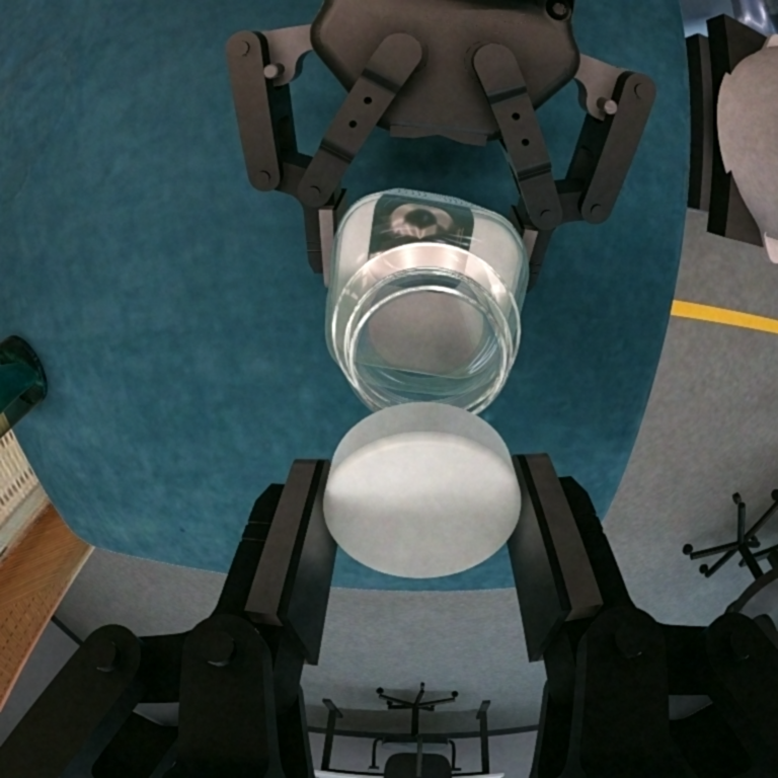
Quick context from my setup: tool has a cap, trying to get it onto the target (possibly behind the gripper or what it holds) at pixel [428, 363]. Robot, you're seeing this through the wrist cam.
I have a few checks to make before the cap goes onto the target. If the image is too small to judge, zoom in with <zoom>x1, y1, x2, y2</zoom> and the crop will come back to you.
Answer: <zoom>180, 190, 650, 660</zoom>
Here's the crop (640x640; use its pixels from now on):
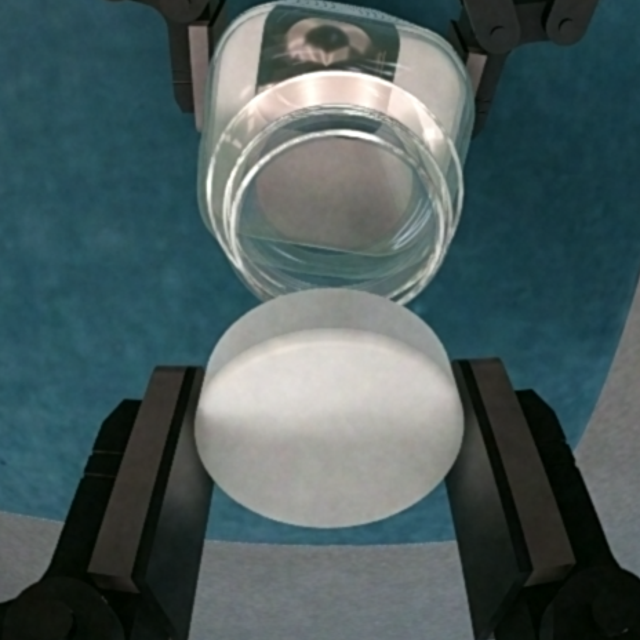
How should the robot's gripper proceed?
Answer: Tilt the cap's back end 4° to the far side, pivoting on its leading end. Shift the cap 2.1 mm right and 23.6 mm to the near side. Then guide it straight on.
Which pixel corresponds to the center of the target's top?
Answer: [337, 236]
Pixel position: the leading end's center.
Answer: [328, 397]
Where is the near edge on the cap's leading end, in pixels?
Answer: [324, 287]
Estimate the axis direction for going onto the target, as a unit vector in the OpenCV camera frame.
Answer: [0.06, -0.49, 0.87]
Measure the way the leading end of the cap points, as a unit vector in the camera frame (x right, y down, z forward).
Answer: [0.05, -0.43, 0.90]
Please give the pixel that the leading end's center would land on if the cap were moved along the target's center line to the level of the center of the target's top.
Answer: [328, 362]
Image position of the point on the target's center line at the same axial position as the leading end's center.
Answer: [339, 264]
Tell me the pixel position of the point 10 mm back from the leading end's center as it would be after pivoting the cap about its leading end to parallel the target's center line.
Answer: [328, 444]
